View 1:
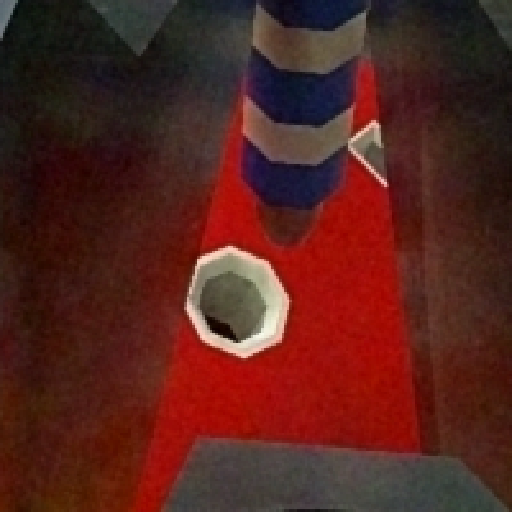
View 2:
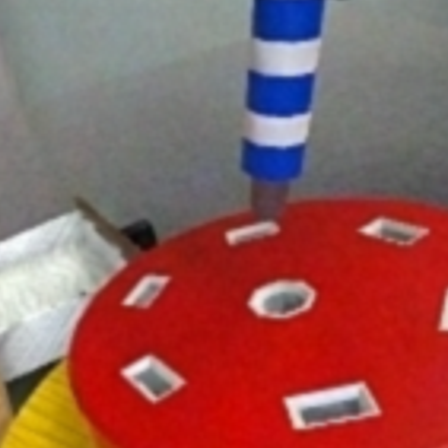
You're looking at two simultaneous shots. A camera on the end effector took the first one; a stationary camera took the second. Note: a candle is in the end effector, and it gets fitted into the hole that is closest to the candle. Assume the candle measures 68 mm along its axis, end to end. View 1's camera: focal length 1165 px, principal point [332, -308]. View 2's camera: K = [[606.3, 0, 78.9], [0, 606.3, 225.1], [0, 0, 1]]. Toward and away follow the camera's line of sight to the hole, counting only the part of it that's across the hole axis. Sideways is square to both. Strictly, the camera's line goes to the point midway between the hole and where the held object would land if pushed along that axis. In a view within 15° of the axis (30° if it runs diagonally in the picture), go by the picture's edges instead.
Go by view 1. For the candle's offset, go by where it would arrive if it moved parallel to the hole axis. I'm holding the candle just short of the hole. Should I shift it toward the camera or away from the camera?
I should shift it away from the camera.
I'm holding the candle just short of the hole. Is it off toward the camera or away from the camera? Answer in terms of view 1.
It's off toward the camera.
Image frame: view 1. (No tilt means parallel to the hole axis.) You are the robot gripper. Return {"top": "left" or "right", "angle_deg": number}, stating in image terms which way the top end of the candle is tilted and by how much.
{"top": "left", "angle_deg": 14.9}
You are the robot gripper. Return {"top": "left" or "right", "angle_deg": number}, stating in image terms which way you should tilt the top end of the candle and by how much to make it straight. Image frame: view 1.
{"top": "right", "angle_deg": 14.9}
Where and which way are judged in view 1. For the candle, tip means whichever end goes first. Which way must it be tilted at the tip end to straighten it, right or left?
left
